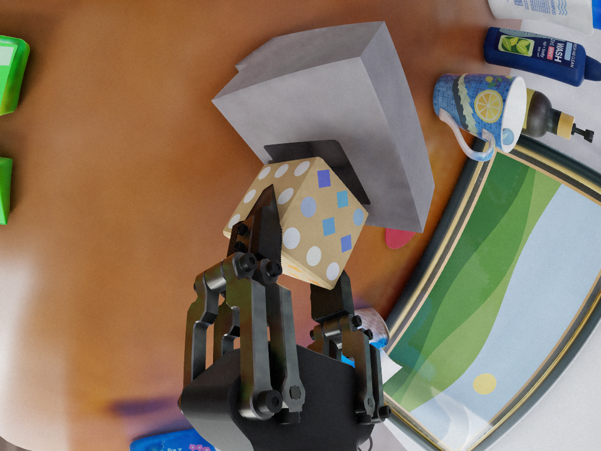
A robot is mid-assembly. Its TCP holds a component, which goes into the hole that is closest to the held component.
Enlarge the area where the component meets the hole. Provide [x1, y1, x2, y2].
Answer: [210, 120, 400, 310]
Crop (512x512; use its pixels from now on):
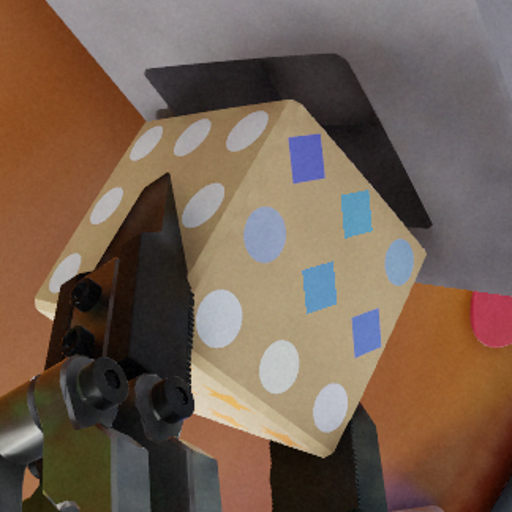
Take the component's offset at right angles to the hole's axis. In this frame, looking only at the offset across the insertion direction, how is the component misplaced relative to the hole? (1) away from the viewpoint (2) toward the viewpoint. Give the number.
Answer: 1
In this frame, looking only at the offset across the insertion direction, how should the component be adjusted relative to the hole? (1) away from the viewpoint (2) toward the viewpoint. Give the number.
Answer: 2
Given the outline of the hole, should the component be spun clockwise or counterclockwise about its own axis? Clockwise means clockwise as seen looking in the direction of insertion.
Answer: Clockwise
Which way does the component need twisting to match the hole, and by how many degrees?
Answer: Clockwise, 10°
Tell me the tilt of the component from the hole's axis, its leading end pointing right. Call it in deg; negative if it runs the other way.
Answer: 1
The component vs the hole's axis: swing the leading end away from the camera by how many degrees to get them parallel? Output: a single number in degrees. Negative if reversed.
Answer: 4
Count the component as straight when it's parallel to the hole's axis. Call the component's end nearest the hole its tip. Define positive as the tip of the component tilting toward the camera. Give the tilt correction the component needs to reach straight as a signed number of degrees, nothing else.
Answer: -4
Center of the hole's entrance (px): (288, 147)
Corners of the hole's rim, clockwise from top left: (139, 69), (342, 52), (435, 229), (252, 212)
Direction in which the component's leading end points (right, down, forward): [0.45, -0.84, 0.30]
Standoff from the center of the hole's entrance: 0.003 m
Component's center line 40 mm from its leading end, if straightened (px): (208, 328)
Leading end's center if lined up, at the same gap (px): (283, 158)
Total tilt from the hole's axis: 4 degrees
